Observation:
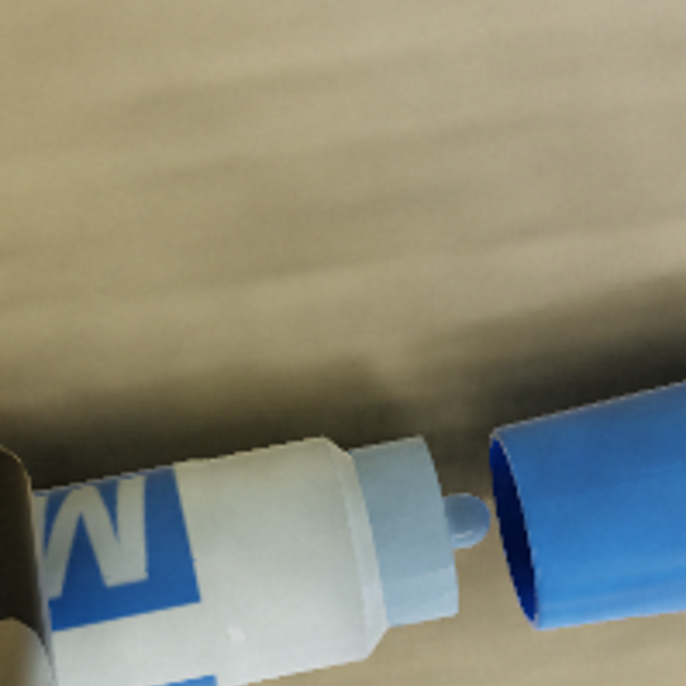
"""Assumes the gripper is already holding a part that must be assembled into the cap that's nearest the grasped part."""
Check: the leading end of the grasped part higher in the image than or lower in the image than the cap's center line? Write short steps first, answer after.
Leading end at (489, 514), cap at (513, 530)
Gap along the axis ≈ 1.5 mm
Pushed straight in, it lands at (509, 510)
Its miss has a component of 20.5 px up in the image
Scale that way ≈ 13.29 px/mm
Offset = 20.5 / 13.29 = 1.5 mm
So: higher
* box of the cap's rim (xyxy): [491, 438, 537, 620]
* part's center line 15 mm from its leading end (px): (294, 553)
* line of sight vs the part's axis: 82°
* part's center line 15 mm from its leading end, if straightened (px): (295, 554)
